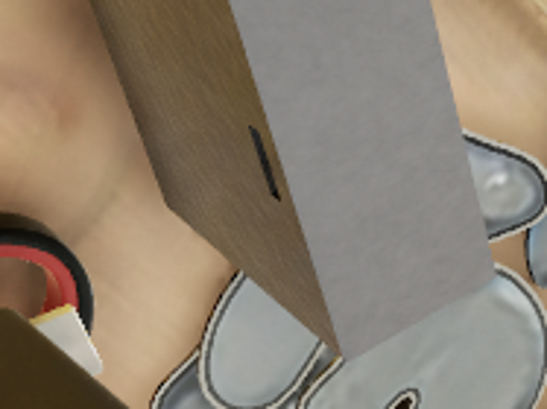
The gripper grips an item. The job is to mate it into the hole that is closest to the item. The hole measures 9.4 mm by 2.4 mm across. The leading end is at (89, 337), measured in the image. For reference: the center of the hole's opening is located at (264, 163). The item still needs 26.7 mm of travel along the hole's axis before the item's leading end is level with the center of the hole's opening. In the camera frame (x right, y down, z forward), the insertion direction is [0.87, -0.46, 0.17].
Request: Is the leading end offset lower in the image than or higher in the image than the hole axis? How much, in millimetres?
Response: lower, 7.1 mm
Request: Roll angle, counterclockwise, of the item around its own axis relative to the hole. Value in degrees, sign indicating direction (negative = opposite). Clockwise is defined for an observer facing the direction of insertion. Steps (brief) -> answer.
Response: Across its leading end, its midline runs from (74, 305) to (104, 367)
Matched to the hole, that would run from (74, 304) to (104, 368)
So it's rolled about 1° clockwise
Final answer: -1
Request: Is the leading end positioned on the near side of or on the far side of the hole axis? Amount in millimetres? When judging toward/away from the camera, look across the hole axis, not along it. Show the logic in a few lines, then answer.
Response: Leading end at (89, 337), hole at (264, 163)
Gap along the axis ≈ 26.7 mm
Pushed straight in, it lands at (311, 214)
Its miss has a component of 15.4 px to the near side
Scale that way ≈ 2.95 px/mm
Offset = 15.4 / 2.95 = 5.2 mm
Final answer: near side, 5.2 mm
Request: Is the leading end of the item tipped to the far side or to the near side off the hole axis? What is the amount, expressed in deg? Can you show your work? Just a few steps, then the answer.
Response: If it were straight, the item would be seen about 82° from end-on
It's seen about 94° from end-on
Its back end leans 94 - 82 = 12° to the far side, so its leading end points to the near side
Final answer: near side, 12 degrees
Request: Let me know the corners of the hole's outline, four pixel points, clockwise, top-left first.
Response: (247, 124), (258, 131), (281, 202), (270, 194)
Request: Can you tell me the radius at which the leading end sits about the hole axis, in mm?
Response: 8.8 mm
